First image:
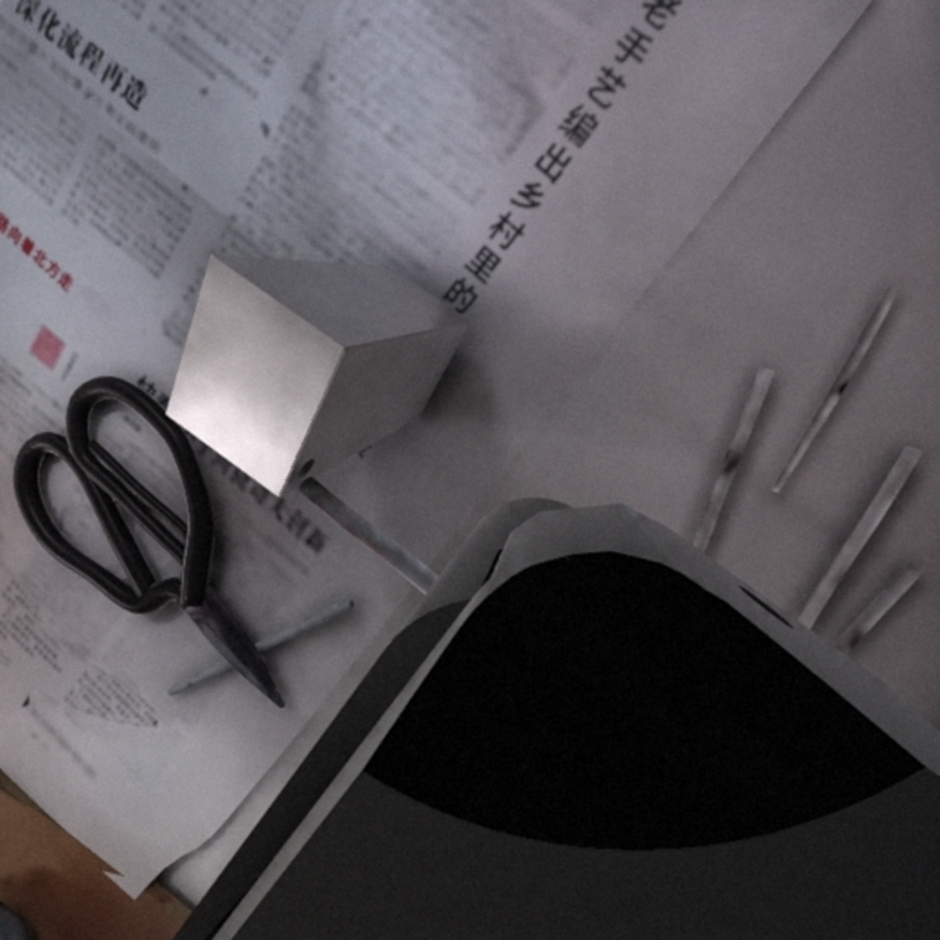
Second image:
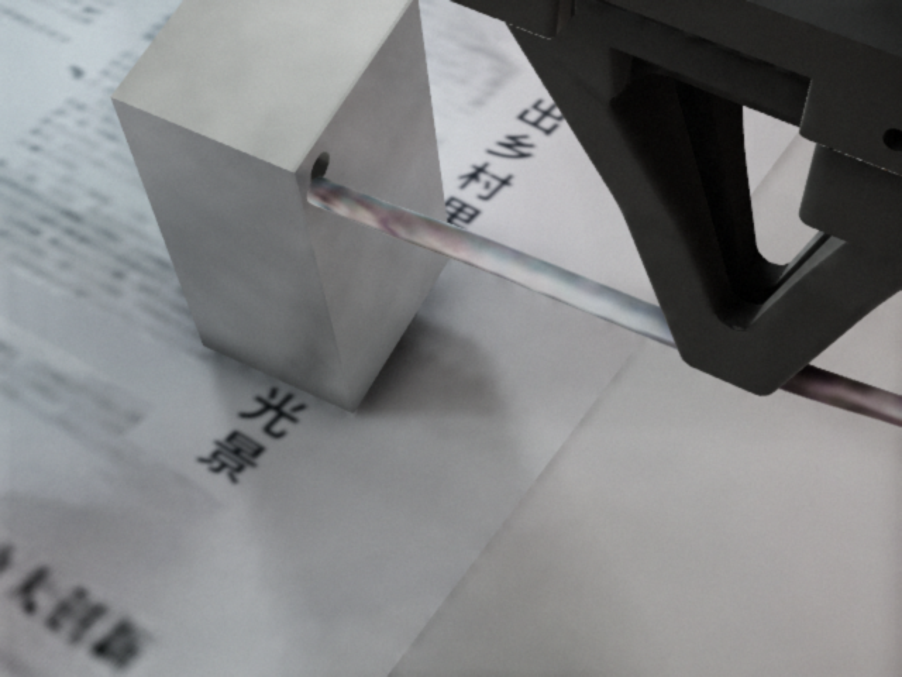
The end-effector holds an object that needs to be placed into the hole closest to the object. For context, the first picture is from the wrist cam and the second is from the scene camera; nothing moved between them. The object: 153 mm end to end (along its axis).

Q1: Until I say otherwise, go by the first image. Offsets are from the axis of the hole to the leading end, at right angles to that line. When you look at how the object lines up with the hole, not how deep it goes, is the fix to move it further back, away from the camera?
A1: No
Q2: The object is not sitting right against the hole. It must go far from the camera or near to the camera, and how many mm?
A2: Near to the camera, by 3 mm.
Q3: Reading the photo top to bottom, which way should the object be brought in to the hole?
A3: Toward the top
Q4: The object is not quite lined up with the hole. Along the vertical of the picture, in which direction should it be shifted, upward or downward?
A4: Upward
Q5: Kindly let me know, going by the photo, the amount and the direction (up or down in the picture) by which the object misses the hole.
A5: Down, 3 mm
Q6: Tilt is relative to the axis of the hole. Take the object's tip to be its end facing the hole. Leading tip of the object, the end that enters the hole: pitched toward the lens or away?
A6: Away
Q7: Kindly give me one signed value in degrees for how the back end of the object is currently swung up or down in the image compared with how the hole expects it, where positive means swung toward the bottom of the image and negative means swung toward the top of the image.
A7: +2°
